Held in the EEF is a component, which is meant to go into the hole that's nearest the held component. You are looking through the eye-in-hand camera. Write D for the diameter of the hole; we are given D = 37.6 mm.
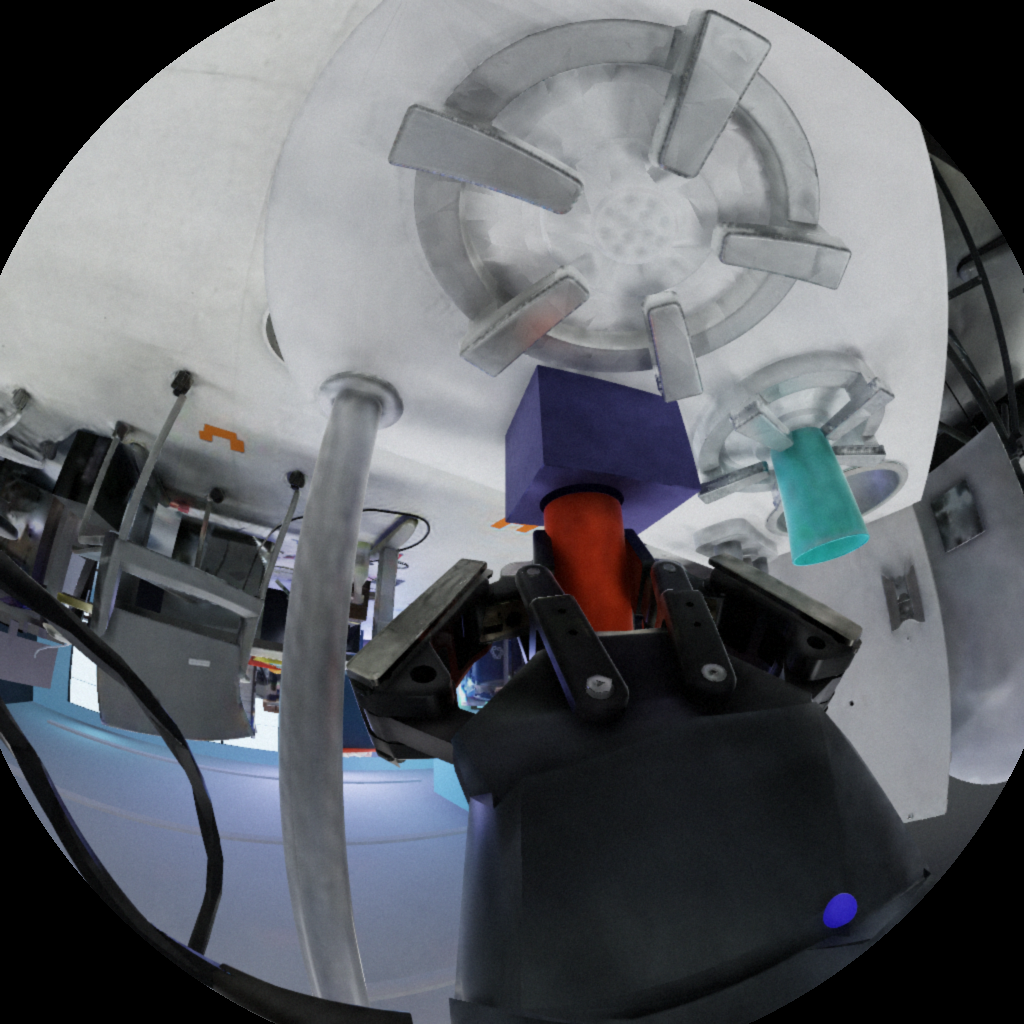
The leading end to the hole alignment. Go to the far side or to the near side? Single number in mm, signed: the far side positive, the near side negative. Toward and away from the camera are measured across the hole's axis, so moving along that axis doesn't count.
-2.7
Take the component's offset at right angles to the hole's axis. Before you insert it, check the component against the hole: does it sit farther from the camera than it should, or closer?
Farther
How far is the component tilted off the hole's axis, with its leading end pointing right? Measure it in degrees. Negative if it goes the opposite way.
0
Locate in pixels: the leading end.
x=582, y=508
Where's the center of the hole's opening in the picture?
x=582, y=504
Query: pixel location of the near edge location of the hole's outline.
x=580, y=483
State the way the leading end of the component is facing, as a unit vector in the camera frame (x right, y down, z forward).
[0.00, -0.91, 0.41]
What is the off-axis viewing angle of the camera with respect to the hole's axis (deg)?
65°
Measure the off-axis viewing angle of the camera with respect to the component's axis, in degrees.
66°
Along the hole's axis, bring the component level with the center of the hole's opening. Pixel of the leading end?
x=582, y=506
